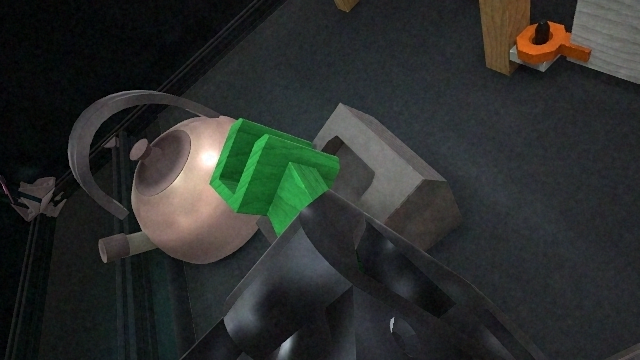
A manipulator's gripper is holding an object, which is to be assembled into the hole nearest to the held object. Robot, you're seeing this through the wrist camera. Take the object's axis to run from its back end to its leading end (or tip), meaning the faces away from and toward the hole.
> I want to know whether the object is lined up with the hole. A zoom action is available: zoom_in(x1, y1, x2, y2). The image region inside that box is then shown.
zoom_in(180, 50, 390, 260)
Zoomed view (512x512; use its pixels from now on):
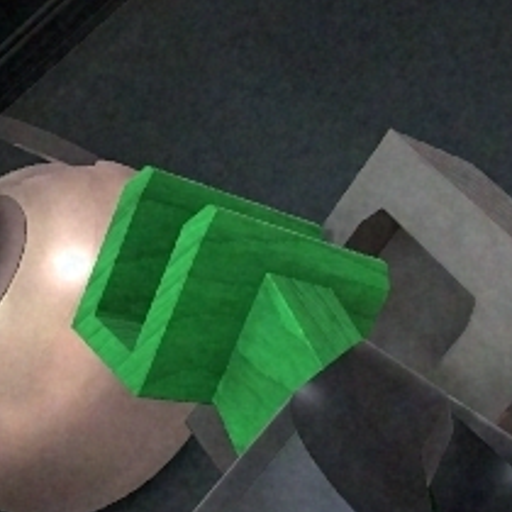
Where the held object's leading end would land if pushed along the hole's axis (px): (336, 317)
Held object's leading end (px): (324, 317)
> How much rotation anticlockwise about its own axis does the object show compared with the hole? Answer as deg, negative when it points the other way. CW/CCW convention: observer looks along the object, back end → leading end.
16
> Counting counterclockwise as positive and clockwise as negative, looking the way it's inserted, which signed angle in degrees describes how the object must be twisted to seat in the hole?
-16°
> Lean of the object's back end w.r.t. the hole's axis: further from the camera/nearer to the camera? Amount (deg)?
8° further
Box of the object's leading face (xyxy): [259, 224, 399, 416]
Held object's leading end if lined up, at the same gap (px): (359, 323)
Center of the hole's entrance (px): (371, 324)
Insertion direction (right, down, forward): [0.57, 0.03, 0.82]
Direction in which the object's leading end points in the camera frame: [0.67, 0.16, 0.72]
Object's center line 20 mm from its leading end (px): (239, 297)
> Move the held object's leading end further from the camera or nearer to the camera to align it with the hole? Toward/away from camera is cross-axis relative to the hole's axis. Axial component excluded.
Nearer
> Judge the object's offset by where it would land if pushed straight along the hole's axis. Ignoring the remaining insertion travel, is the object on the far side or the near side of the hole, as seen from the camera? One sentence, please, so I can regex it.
It is on the far side.
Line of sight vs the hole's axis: 33°
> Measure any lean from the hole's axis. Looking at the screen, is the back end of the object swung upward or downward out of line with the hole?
upward
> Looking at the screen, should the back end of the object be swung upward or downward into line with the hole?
downward
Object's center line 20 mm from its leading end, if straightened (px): (251, 313)
